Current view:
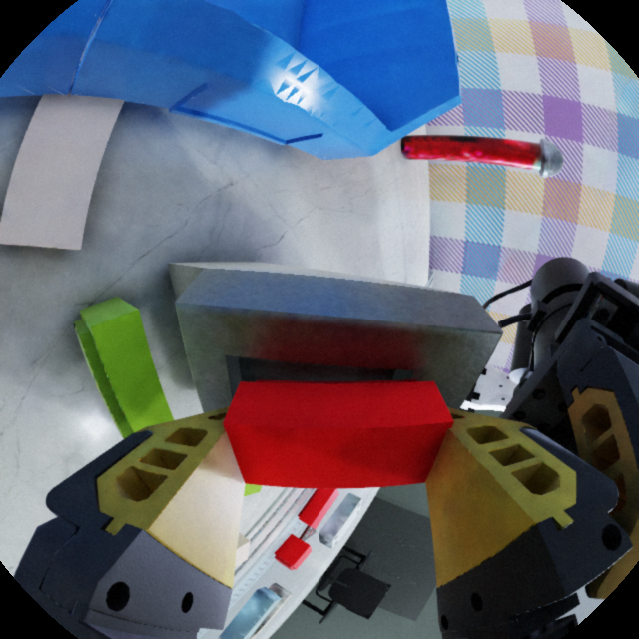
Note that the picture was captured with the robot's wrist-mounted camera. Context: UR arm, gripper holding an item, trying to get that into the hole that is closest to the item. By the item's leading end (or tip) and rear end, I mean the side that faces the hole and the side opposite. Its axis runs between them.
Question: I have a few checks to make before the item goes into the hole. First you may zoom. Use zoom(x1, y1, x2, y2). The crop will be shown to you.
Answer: zoom(160, 210, 520, 570)
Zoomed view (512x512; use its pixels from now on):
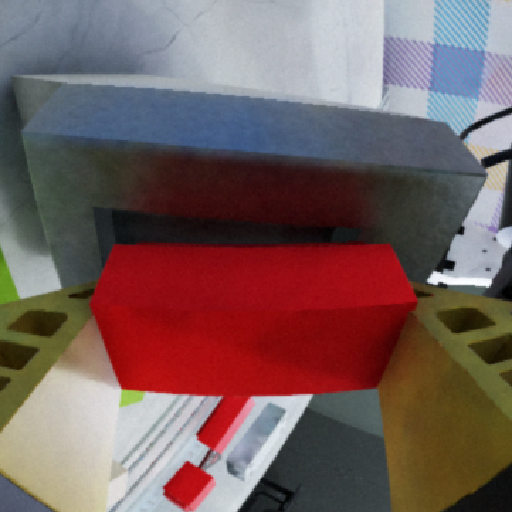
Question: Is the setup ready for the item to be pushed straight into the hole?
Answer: Not yet. Swing the item's rear end 9° away from the camera, pivoting on its leading end. Roll it 7° clockwise, as seen from its rear end. Move the item 7 mm left and 3 mm toward the camera. Then push it straight in.
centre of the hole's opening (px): x=223, y=265
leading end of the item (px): x=251, y=283
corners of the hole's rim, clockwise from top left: x=92, y=206, x=361, y=228, x=326, y=305, x=106, y=289
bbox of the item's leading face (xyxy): [130, 239, 373, 314]
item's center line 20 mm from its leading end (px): x=253, y=345
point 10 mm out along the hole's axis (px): x=222, y=296
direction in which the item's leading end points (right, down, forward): [0.03, -0.42, 0.91]
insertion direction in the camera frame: [0.01, -0.55, 0.83]
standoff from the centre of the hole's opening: 4 mm
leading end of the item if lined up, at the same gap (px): x=223, y=277
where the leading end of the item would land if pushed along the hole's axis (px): x=251, y=272
